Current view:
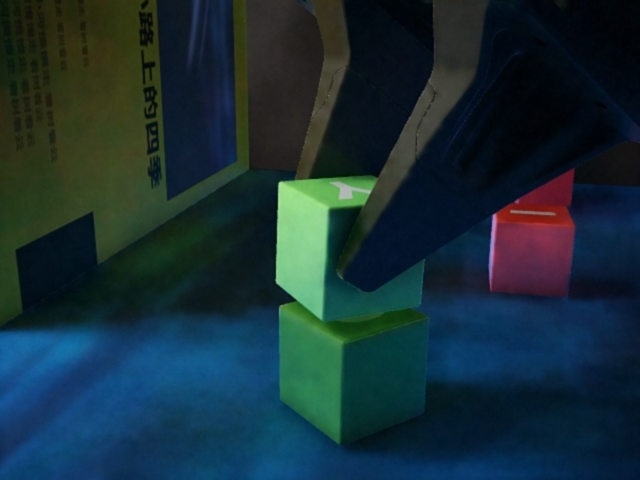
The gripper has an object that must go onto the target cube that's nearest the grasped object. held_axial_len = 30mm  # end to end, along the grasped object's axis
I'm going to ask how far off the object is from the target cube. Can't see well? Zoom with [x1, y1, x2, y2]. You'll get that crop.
[220, 120, 500, 400]
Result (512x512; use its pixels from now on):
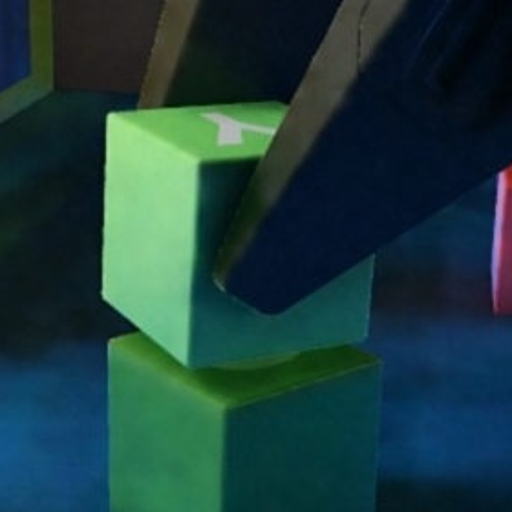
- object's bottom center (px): (230,320)
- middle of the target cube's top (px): (244,347)
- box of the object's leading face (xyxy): [100, 276, 368, 371]
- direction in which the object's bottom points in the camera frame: [-0.04, 0.95, 0.30]
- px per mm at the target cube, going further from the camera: 2.6
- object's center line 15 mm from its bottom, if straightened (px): (232,225)
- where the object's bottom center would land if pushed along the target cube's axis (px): (230,340)
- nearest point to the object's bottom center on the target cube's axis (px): (244,326)
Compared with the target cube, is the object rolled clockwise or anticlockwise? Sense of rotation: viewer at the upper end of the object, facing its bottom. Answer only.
clockwise
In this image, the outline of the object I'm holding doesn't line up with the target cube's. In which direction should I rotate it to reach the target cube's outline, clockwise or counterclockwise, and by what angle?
Counterclockwise, 9°.
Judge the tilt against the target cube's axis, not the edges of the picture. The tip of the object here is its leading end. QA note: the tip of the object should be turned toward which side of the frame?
Right
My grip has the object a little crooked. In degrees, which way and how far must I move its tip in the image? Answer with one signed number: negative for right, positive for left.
-2°
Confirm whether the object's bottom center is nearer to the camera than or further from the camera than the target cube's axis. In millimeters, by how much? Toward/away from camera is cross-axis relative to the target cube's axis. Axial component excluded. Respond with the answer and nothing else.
further, 2.4 mm
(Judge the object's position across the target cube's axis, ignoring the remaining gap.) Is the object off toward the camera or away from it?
away
